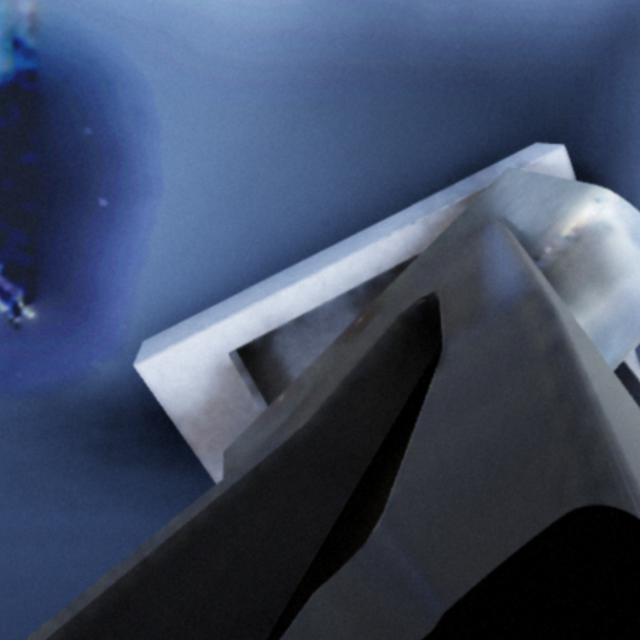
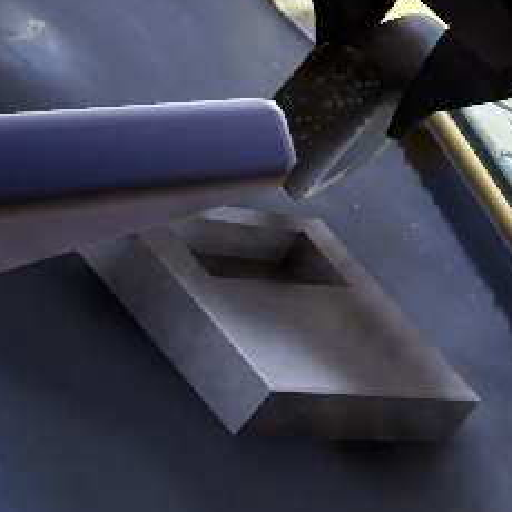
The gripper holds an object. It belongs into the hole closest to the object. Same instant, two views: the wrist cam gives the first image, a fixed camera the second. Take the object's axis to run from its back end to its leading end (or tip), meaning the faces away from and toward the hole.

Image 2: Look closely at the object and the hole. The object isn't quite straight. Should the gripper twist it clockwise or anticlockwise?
clockwise
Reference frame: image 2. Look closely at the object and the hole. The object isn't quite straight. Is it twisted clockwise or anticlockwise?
anticlockwise
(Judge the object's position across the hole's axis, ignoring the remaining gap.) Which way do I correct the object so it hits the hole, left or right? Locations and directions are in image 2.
right
